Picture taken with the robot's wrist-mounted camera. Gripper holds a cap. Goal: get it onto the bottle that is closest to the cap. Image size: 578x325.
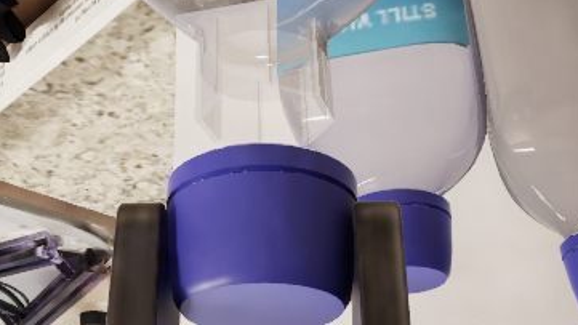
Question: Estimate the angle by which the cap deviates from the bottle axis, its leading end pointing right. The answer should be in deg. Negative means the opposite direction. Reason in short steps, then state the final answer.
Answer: Leading end at [262, 184]
20 mm back along its center line: [262, 301]
If it were straight, that would be at [264, 302]
The difference has a component of 2.4 px left
At about 6.48 px/mm, that's 2.4 / 6.48 = 0.4 mm
Its back end leans asin(0.4 / 20) = 1° that way, so its leading end points right
Answer: 1
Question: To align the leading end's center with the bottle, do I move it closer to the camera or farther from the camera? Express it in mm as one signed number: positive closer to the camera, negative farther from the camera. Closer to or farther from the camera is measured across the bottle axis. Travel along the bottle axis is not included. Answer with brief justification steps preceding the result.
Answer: Leading end at [262, 184], bottle at [265, 120]
Gap along the axis ≈ 16.8 mm
Pushed straight on, it lands at [260, 99]
Its miss has a component of 21.2 px closer to the camera
Scale that way ≈ 2.8 px/mm
Offset = 21.2 / 2.8 = 7.6 mm
Answer: -7.6
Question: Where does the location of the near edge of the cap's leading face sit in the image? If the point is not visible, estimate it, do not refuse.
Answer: [261, 137]
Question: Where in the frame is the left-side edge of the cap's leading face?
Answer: [167, 185]
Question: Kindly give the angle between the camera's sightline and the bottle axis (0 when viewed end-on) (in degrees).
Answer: 60
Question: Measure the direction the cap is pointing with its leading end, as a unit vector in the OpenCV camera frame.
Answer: [-0.01, -0.84, 0.54]
